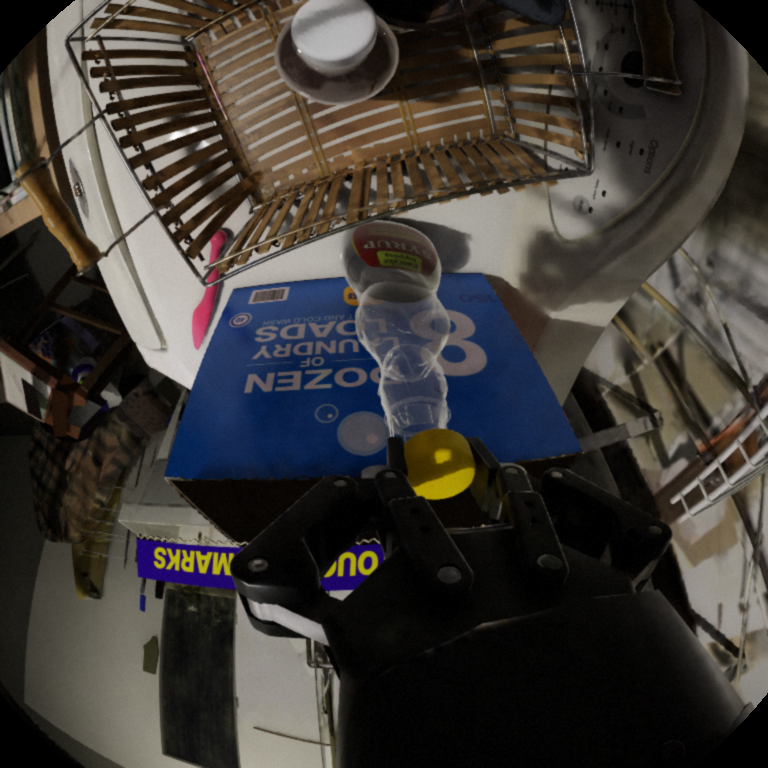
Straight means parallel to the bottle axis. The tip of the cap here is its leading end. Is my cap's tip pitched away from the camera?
Yes.
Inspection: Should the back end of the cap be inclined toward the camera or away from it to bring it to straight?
The back end should be inclined 15° away from the camera.
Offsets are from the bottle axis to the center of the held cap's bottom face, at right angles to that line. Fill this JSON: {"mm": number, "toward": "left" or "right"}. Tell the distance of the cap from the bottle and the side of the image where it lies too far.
{"mm": 6.5, "toward": "right"}
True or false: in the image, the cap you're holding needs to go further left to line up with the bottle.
True
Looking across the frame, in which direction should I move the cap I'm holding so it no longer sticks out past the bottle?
To the left.
